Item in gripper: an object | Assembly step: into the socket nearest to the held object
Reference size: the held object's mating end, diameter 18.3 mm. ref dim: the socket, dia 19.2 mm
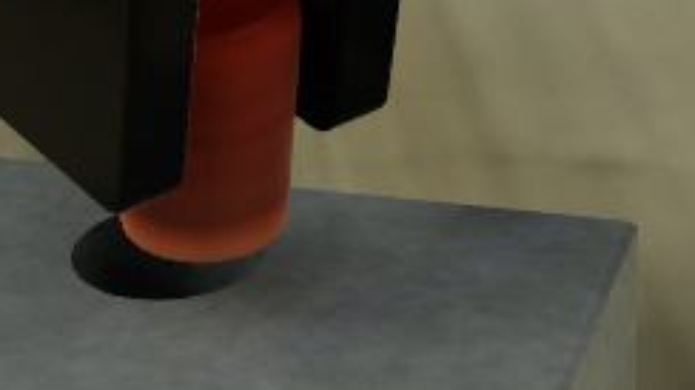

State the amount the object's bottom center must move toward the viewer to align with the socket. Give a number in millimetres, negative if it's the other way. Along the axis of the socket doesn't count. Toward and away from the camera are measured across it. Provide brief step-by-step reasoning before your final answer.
Bottom at [204, 219], socket at [168, 250]
Gap along the axis ≈ 5.6 mm
Pushed straight in, it lands at [208, 270]
Its miss has a component of 23.3 px toward the viewer
Scale that way ≈ 5.08 px/mm
Offset = 23.3 / 5.08 = 4.6 mm
=> -4.6
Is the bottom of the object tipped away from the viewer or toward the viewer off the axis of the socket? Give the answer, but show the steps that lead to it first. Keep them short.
If it were straight, the object would be seen about 61° from end-on
It's seen about 58° from end-on
Its top leans 61 - 58 = 3° toward the viewer, so its bottom points away from the viewer
=> away
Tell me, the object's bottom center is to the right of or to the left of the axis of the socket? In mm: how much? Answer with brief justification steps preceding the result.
Bottom at [204, 219], socket at [168, 250]
Gap along the axis ≈ 5.6 mm
Pushed straight in, it lands at [208, 270]
Its miss has a component of 38.5 px to the right
Scale that way ≈ 10.37 px/mm
Offset = 38.5 / 10.37 = 3.7 mm
=> 3.7 mm right
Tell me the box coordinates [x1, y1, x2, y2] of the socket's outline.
[70, 203, 266, 300]
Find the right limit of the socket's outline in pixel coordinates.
[267, 242]
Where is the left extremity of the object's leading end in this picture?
[121, 224]
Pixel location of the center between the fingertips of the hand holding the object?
[182, 96]
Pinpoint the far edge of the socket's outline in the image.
[164, 204]
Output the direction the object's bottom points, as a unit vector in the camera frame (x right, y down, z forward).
[0.12, 0.85, 0.50]
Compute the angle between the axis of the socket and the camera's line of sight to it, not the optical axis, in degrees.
61
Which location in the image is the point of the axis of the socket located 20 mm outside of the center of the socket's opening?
[151, 66]
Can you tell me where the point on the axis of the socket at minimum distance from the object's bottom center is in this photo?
[163, 200]
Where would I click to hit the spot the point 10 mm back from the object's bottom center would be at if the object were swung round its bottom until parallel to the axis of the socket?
[196, 126]
